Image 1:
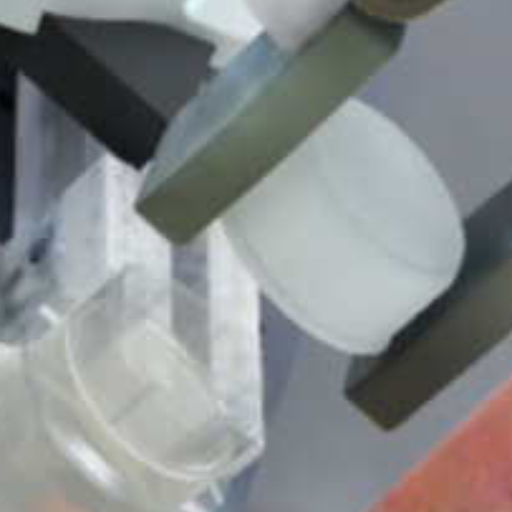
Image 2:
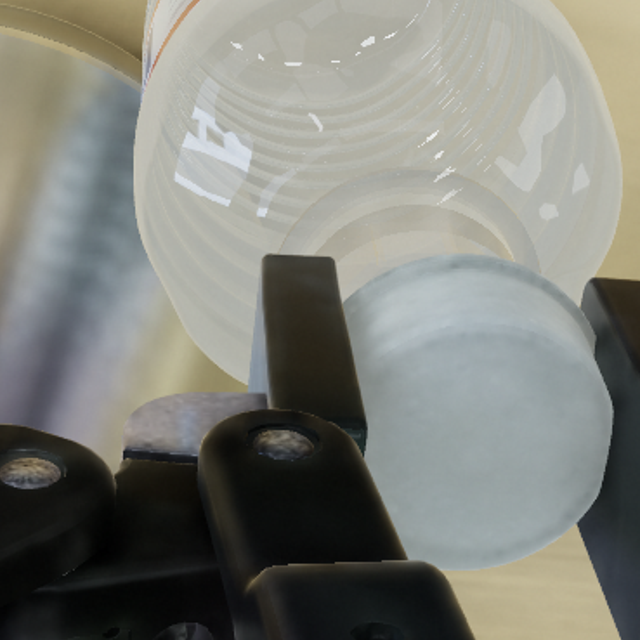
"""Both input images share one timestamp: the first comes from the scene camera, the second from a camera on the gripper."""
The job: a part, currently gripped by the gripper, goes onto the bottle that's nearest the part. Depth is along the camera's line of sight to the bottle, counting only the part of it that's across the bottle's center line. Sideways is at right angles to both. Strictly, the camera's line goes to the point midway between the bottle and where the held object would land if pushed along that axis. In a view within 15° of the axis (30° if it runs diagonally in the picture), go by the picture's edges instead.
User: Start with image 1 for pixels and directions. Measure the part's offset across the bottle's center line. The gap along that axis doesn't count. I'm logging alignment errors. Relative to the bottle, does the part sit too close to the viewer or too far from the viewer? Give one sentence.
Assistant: It sits too far from the viewer.

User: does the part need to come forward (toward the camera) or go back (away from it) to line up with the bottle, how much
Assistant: forward, 3.7 mm
